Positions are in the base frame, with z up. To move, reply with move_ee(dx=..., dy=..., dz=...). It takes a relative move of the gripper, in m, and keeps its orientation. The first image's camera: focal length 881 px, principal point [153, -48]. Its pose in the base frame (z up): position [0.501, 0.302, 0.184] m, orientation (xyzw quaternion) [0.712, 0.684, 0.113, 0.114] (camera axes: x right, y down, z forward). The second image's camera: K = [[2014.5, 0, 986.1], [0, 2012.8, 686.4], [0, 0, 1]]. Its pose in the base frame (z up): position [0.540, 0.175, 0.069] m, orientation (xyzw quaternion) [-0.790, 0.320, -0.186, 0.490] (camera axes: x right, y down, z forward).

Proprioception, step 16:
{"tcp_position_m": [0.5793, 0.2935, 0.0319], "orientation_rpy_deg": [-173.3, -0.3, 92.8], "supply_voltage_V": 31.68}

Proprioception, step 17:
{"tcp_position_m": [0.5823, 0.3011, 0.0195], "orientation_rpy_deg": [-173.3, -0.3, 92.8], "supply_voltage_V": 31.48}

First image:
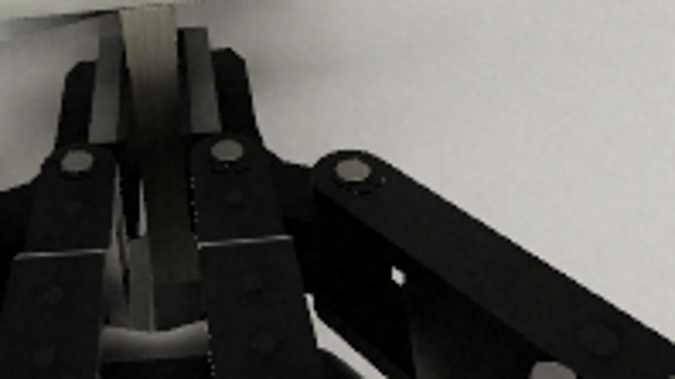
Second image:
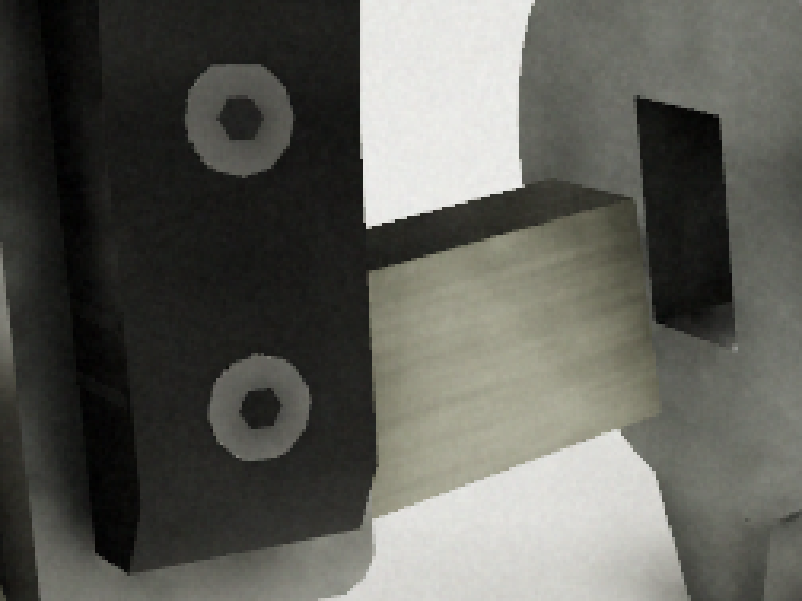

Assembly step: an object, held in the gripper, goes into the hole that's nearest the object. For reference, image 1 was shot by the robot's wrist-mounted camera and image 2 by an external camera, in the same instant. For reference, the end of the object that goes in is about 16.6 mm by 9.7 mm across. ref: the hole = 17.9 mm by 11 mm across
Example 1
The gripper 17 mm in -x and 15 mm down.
move_ee(dx=-0.0170, dy=0.0000, dz=-0.0150)
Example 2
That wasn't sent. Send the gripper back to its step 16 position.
move_ee(dx=-0.0030, dy=-0.0076, dz=0.0124)
